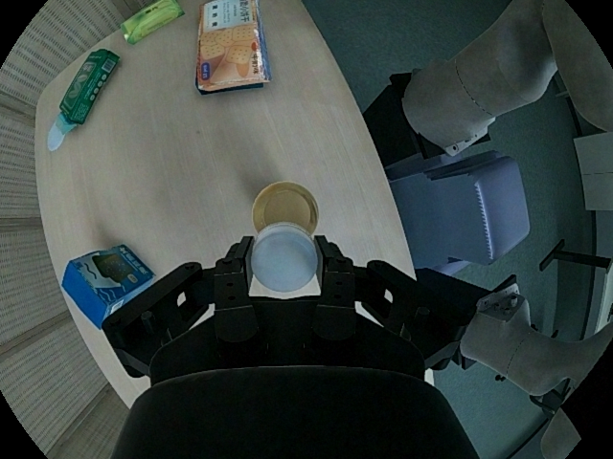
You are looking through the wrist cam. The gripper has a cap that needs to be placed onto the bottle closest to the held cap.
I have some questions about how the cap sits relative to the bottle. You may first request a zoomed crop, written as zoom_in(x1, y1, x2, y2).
zoom_in(180, 170, 350, 340)
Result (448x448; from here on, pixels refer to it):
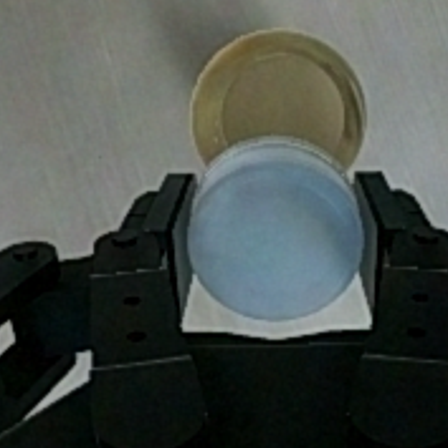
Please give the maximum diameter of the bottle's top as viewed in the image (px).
124
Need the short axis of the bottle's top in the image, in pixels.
122
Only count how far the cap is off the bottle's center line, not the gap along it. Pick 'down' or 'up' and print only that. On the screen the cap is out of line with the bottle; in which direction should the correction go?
up
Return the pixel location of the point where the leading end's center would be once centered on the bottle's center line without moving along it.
(286, 117)
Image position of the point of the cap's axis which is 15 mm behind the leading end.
(275, 239)
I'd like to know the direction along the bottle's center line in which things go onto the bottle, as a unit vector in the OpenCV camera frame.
[-0.12, -0.06, 0.99]
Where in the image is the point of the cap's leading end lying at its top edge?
(274, 134)
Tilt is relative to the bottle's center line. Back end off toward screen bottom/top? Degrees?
Toward screen bottom, 14°
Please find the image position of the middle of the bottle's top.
(282, 117)
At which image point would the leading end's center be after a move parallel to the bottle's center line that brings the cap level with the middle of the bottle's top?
(272, 201)
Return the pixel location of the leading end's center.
(274, 214)
